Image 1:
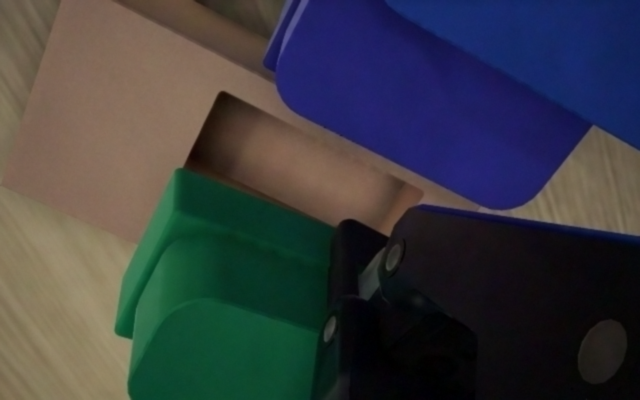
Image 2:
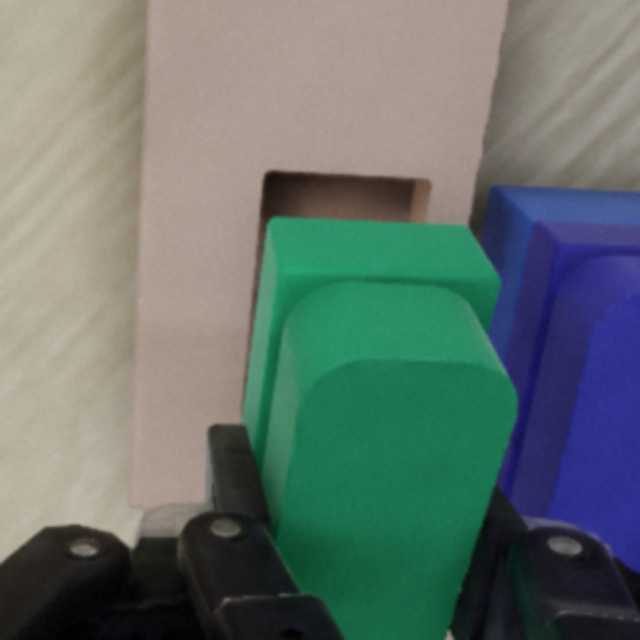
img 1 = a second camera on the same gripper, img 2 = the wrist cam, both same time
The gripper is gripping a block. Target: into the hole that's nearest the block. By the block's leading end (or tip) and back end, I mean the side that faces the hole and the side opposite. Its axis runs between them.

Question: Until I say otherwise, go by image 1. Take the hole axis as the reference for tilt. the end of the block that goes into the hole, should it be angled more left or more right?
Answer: right
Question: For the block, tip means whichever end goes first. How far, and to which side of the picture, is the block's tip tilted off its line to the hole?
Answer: 11° to the left
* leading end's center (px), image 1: (277, 271)
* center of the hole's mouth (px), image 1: (299, 189)
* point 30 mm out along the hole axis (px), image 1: (293, 247)
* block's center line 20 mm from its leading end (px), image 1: (288, 327)
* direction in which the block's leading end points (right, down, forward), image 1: [-0.17, -0.49, 0.86]
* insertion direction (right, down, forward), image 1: [0.02, -0.49, 0.87]
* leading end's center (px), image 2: (337, 388)
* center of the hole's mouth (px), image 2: (327, 327)
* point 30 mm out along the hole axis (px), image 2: (339, 382)
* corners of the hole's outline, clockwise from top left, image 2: (263, 170), (433, 179), (385, 468), (237, 455)
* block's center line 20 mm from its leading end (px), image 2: (355, 458)
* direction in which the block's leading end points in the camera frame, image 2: [0.05, -0.57, 0.82]
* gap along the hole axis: 40.1 mm
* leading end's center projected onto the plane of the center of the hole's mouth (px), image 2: (322, 314)
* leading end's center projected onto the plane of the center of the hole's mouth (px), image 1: (288, 188)
